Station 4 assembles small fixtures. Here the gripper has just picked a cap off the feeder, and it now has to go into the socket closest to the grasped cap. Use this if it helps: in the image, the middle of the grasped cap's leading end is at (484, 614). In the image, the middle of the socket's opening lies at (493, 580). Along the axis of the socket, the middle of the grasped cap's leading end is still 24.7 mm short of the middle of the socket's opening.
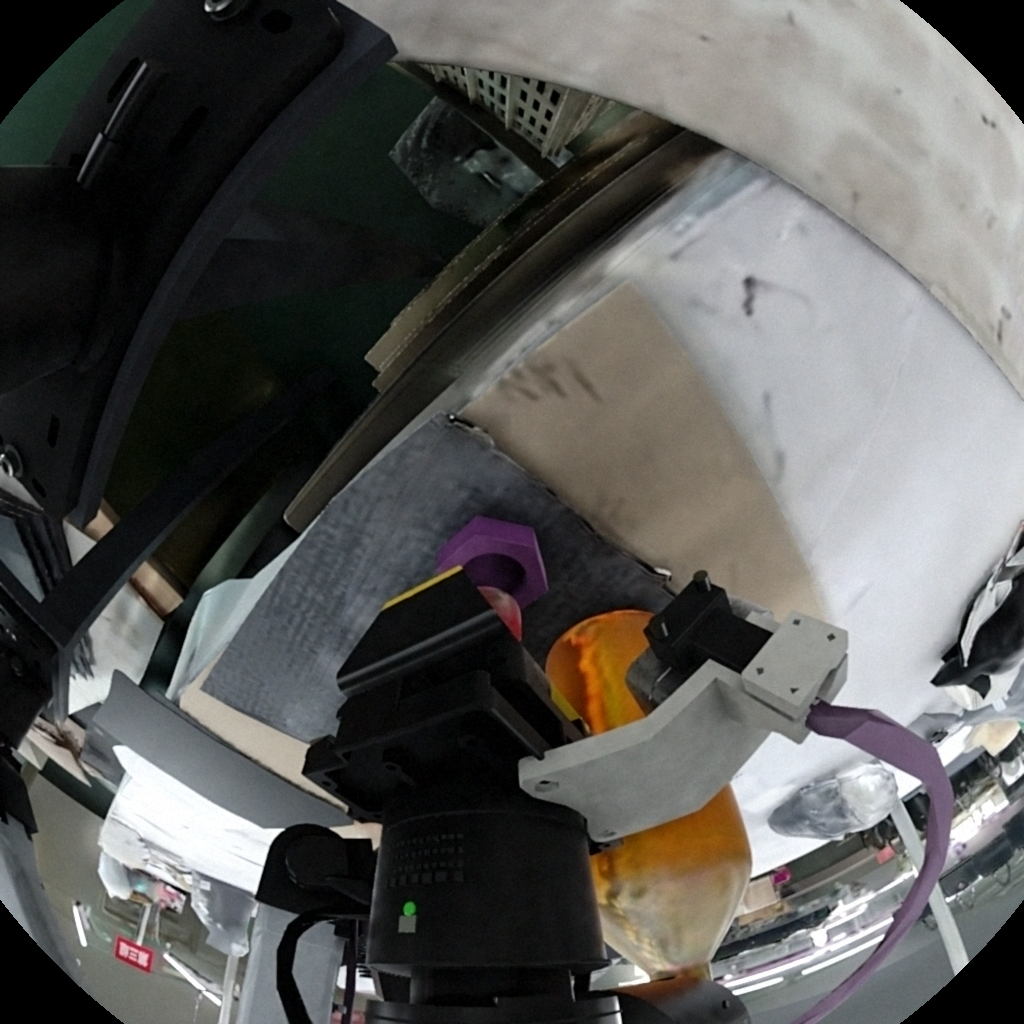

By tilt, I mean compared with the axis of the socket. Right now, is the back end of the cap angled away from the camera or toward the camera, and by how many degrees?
Toward the camera, 6 degrees

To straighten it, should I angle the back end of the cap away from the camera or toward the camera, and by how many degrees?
Away from the camera, 6 degrees

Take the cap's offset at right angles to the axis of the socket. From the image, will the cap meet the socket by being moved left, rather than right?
No

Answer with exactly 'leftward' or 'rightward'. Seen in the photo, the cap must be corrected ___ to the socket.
rightward

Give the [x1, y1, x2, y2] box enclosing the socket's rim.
[458, 553, 527, 605]
